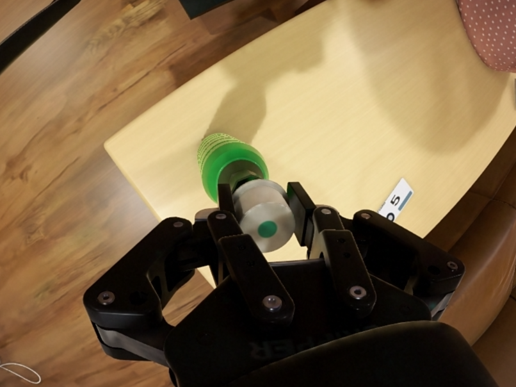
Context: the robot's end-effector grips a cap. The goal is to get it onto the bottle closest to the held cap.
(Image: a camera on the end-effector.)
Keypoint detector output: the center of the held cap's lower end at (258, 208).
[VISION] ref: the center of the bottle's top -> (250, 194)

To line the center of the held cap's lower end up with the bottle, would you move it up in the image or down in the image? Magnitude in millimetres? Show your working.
Leading end at (258, 208), bottle at (250, 194)
Gap along the axis ≈ 39.6 mm
Pushed straight on, it lands at (244, 190)
Its miss has a component of 4.3 px up in the image
Scale that way ≈ 1.37 px/mm
Offset = 4.3 / 1.37 = 3.1 mm
Final answer: 3.1 mm down
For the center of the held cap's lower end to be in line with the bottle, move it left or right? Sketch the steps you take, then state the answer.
Leading end at (258, 208), bottle at (250, 194)
Gap along the axis ≈ 39.6 mm
Pushed straight on, it lands at (244, 190)
Its miss has a component of 5.6 px left
Scale that way ≈ 1.39 px/mm
Offset = 5.6 / 1.39 = 4.0 mm
Final answer: Right
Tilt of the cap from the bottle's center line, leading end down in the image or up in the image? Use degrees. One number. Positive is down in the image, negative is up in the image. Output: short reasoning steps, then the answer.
Leading end at (258, 208)
20 mm back along its center line: (266, 225)
If it were straight, that would be at (268, 220)
The difference has a component of 5.9 px down in the image
At about 1.83 px/mm, that's 5.9 / 1.83 = 3.2 mm
Its back end leans asin(3.2 / 20) = 9° that way, so its leading end points up in the image
Final answer: -9
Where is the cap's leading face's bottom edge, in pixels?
(256, 234)
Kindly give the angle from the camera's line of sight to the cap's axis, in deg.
30
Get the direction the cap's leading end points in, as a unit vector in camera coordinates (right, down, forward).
[-0.06, -0.34, 0.94]
